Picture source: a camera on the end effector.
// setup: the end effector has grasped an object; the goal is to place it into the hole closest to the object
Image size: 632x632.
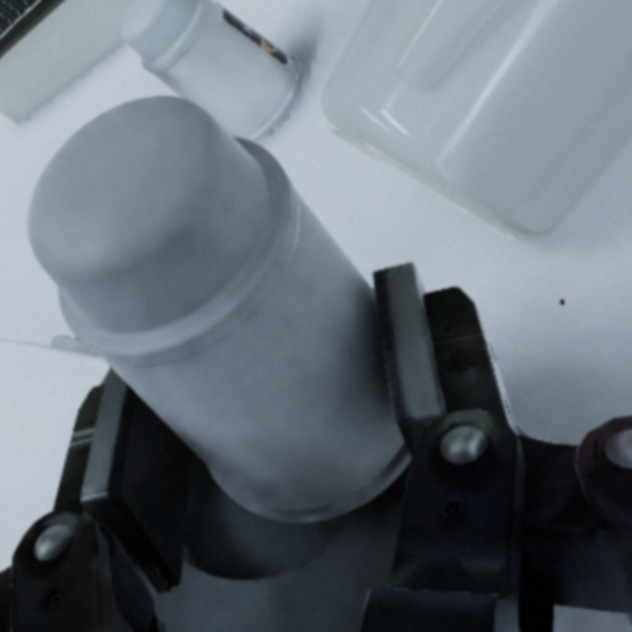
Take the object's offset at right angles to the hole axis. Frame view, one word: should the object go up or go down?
down

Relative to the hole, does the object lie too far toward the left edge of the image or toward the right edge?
It lies too far toward the right edge.

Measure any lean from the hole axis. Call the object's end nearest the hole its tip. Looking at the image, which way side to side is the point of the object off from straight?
Right

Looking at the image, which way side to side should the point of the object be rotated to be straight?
Left

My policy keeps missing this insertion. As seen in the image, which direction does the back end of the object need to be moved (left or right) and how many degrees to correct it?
Right, 3 degrees

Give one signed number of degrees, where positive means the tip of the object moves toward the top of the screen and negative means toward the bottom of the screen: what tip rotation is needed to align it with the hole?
5

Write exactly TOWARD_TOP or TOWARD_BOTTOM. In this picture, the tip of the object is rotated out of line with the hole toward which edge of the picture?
TOWARD_BOTTOM

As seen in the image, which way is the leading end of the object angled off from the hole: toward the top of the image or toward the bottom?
bottom
